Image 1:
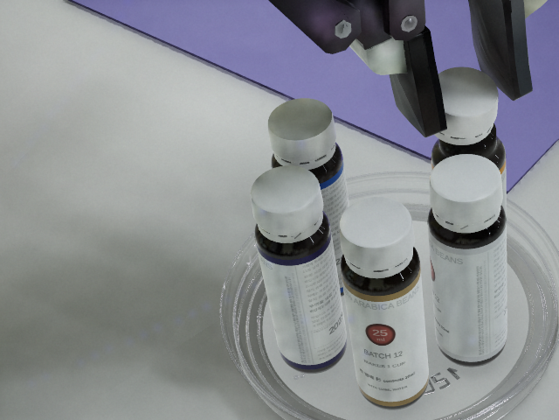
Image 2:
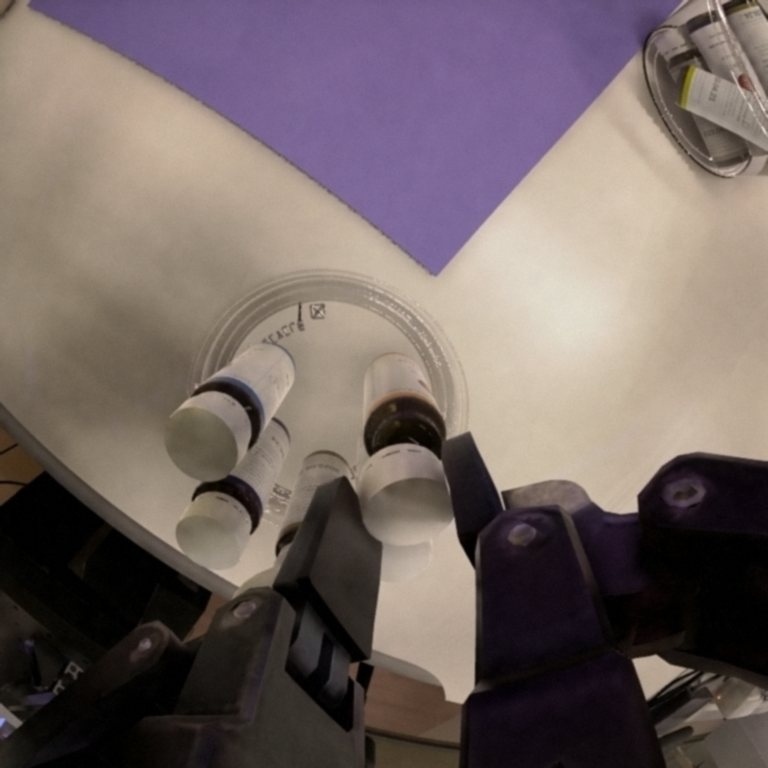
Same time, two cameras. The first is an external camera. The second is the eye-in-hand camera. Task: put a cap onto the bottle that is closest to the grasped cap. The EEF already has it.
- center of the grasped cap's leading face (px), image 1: [460, 120]
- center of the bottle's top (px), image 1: [467, 131]
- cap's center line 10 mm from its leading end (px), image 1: [462, 98]
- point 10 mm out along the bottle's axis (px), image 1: [466, 107]
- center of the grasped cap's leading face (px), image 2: [401, 477]
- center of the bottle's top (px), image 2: [408, 452]
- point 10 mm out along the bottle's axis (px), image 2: [412, 470]
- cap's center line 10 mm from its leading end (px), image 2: [408, 504]
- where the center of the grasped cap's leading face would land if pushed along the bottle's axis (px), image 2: [398, 463]
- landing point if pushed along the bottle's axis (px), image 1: [460, 138]

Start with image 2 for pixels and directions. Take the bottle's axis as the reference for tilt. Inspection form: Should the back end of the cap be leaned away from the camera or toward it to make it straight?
The back end should be leaned 9° toward the camera.

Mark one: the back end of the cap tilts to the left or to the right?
right

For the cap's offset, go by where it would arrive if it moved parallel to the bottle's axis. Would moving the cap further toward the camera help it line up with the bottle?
Yes

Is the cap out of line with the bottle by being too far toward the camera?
No
